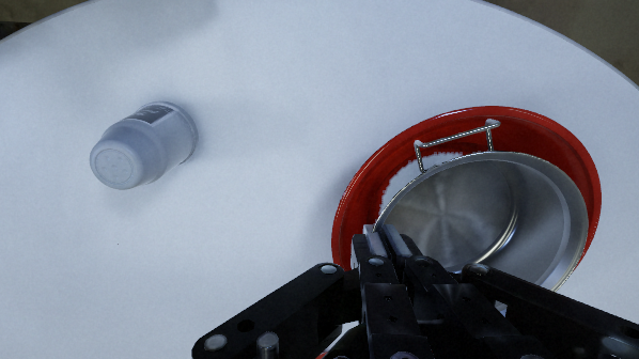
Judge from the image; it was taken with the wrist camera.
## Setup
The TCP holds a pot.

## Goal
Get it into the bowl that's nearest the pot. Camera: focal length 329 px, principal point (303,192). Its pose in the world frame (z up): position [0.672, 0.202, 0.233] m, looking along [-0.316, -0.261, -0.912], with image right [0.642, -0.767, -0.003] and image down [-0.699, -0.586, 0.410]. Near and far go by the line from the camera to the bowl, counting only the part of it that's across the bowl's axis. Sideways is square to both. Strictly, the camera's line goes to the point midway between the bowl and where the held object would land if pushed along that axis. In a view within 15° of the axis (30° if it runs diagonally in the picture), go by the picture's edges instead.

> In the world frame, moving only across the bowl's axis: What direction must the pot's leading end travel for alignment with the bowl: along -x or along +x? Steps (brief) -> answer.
Move right ≈ -0.1 mm, along [0.99, -0.15, 0.00]
Move to the far side ≈ 27.9 mm, along [-0.15, -0.99, 0.00]
x: -0.1 × 0.99 + 27.9 × -0.15 = -4.3 mm
Final answer: -x
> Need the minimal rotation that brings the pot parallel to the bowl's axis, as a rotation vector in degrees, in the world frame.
[0, 0, 0]
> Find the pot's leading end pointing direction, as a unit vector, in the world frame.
[0.00, 0.00, -1.00]
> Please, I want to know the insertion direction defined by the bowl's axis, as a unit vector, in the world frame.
[0.00, 0.00, -1.00]
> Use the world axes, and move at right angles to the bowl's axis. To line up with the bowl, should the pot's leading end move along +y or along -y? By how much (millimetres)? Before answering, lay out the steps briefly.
Move right ≈ -0.1 mm, along [0.99, -0.15, 0.00]
Move to the far side ≈ 27.9 mm, along [-0.15, -0.99, 0.00]
y: -0.1 × -0.15 + 27.9 × -0.99 = -27.6 mm
Final answer: -y, 27.6 mm
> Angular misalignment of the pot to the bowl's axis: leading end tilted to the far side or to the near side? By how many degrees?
0 deg
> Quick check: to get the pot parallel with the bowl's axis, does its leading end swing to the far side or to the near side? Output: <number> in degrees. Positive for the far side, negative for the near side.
0
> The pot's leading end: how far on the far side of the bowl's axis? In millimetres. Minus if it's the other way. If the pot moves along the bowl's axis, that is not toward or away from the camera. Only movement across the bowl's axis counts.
-27.9
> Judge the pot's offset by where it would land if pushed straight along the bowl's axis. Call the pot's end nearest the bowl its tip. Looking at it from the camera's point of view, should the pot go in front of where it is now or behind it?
behind
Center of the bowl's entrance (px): (462,239)
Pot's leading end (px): (442,214)
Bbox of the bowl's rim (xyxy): [339, 115, 592, 331]
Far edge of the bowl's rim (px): (519,310)
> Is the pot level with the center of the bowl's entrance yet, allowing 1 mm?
No
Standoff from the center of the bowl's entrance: 6.1 mm
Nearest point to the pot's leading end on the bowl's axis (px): (466,245)
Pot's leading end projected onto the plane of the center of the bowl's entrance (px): (438,210)
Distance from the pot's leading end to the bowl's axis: 27.9 mm
